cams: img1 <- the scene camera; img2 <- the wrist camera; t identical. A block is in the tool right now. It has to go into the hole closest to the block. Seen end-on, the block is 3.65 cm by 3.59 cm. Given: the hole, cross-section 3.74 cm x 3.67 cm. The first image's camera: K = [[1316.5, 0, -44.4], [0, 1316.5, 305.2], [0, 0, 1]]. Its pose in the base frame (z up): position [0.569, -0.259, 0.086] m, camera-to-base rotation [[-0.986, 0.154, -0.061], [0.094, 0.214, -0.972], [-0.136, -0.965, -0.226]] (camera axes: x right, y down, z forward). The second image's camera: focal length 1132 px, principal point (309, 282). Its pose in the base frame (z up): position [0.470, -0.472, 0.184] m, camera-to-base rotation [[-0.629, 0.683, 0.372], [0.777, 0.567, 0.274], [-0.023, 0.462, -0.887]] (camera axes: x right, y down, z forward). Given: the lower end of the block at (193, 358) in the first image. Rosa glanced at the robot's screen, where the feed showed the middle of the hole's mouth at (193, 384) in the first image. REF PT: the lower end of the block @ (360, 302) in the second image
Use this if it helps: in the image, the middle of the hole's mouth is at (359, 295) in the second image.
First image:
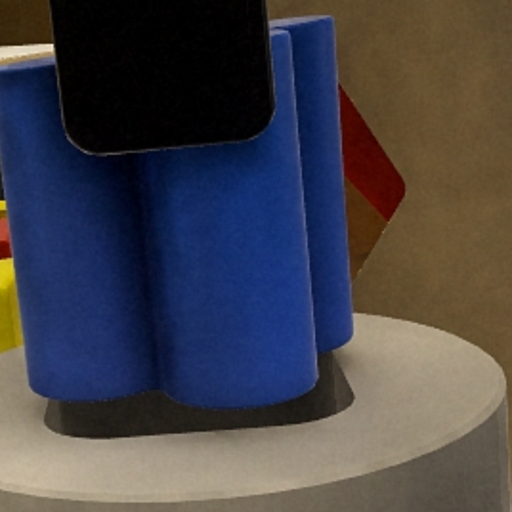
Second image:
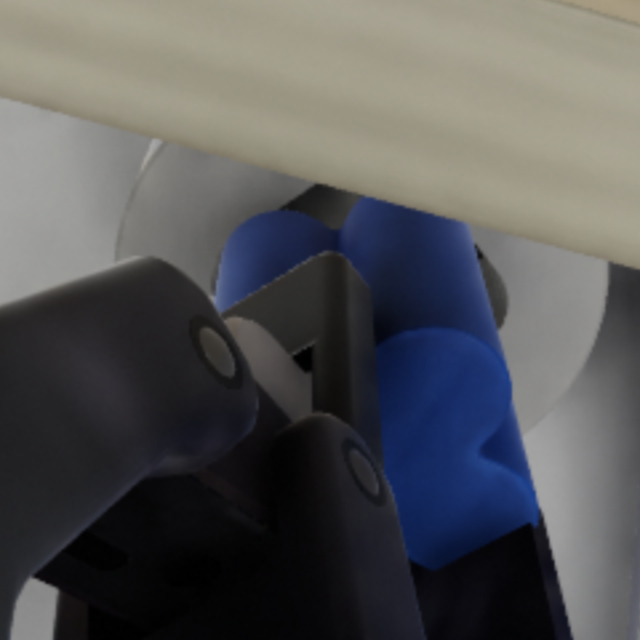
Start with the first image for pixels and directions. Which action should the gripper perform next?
Twist the block 22 deg anticlockwise, as seen from its rear end. Then push it straight in.

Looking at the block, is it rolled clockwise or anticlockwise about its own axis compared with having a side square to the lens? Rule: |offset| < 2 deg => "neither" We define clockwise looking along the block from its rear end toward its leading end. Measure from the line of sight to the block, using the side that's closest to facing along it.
Clockwise
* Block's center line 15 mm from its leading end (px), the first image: (181, 244)
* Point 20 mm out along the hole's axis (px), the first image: (177, 231)
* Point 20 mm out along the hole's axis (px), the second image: (361, 365)
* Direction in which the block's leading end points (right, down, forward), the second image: [0.01, -0.48, 0.88]
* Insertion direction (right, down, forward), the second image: [0.02, -0.46, 0.89]
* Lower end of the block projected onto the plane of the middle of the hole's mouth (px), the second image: (360, 292)
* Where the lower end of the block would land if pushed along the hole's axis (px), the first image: (195, 383)
